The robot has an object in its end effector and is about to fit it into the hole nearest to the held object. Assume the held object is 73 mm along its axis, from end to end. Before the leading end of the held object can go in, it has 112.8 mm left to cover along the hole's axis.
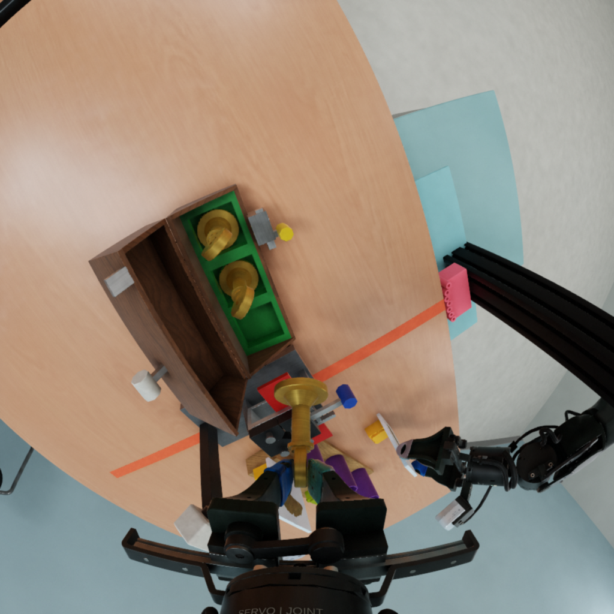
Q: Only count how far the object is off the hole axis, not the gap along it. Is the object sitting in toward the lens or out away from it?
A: in
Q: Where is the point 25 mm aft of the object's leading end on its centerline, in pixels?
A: (300, 420)
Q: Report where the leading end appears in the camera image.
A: (301, 389)
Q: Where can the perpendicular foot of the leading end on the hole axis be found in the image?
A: (278, 399)
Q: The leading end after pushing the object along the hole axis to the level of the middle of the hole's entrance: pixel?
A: (274, 318)
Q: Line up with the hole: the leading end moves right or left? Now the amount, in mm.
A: 18 mm left
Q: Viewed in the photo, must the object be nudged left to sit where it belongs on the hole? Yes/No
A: Yes
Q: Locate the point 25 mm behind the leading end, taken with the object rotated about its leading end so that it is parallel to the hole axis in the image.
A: (310, 413)
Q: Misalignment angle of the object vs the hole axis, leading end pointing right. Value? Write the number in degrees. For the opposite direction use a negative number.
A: 18
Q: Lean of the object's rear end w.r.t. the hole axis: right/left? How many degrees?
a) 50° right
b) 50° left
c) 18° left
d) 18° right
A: c
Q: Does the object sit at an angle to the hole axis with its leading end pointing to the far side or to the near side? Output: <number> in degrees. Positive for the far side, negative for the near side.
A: -19
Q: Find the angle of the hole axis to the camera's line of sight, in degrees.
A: 30
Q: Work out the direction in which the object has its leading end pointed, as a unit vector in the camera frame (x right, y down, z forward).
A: [0.00, -0.75, 0.66]
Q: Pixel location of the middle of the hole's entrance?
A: (259, 325)
